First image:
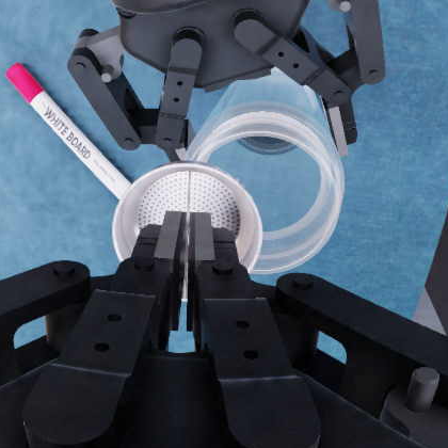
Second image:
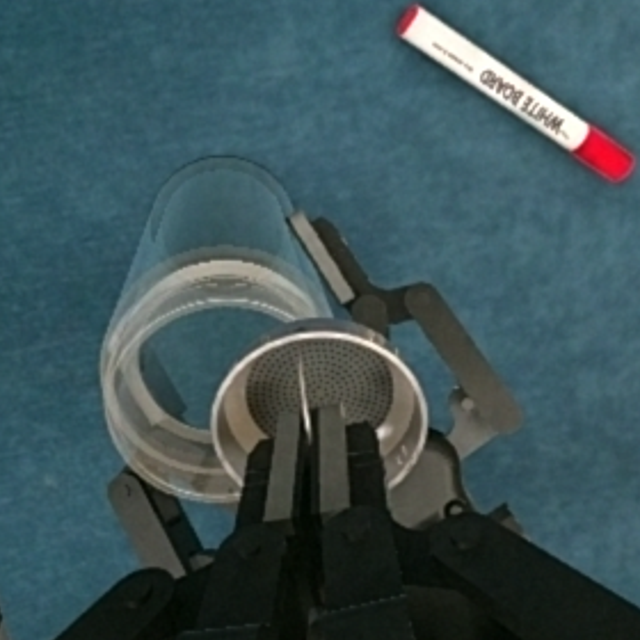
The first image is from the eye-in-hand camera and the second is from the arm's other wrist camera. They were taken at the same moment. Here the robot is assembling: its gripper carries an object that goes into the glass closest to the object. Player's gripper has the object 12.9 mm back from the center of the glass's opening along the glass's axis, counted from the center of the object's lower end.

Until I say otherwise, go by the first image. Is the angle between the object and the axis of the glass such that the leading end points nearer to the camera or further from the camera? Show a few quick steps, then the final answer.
Leading end at (188, 221)
30 mm back along its center line: (184, 255)
If it were straight, that would be at (171, 261)
The difference has a component of 8.8 px nearer to the camera
At about 2.74 px/mm, that's 8.8 / 2.74 = 3.2 mm
Its tail end leans asin(3.2 / 30) = 6° that way, so its leading end points further from the camera
Answer: Further
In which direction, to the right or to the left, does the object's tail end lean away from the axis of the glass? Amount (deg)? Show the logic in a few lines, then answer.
Leading end at (188, 221)
30 mm back along its center line: (184, 255)
If it were straight, that would be at (171, 261)
The difference has a component of 11.9 px to the right
At about 3.26 px/mm, that's 11.9 / 3.26 = 3.7 mm
Its tail end leans asin(3.7 / 30) = 7° that way, so its leading end points to the left
Answer: Right, 7°
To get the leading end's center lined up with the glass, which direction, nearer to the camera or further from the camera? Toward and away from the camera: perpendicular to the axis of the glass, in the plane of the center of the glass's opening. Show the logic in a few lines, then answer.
The first image: leading end at (188, 221), glass at (259, 206)
The second image: leading end at (320, 392), glass at (225, 404)
Let g be the gap along the axis, d the offset away from the first image's camera, and s the offset to the right in the first image
s ≈ -23.9 mm
In the first image it looks 8.7 mm out along the axis: 0.4 g + 0.91 d + 0.15 s = 8.7
In the second image it looks -1.7 mm out along the axis: 0.47 g - 0.88 d + 0.03 s = -1.7
Solving: g = 12.7 mm, d = 7.9 mm
Answer: Nearer
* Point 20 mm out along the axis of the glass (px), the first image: (257, 229)
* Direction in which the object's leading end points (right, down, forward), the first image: [-0.05, -0.16, 0.99]
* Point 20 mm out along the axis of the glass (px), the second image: (225, 443)
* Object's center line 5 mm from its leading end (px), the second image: (320, 404)
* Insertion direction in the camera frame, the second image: [-0.19, -0.28, 0.94]
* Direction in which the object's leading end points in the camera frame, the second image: [-0.07, -0.38, 0.92]
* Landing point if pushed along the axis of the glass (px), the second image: (314, 370)
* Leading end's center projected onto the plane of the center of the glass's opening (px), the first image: (194, 207)
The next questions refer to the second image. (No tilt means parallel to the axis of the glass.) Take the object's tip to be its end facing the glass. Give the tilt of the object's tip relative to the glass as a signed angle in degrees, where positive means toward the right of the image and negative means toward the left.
+7°
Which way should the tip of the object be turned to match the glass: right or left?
Left
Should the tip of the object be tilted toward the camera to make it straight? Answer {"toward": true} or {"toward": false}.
{"toward": false}
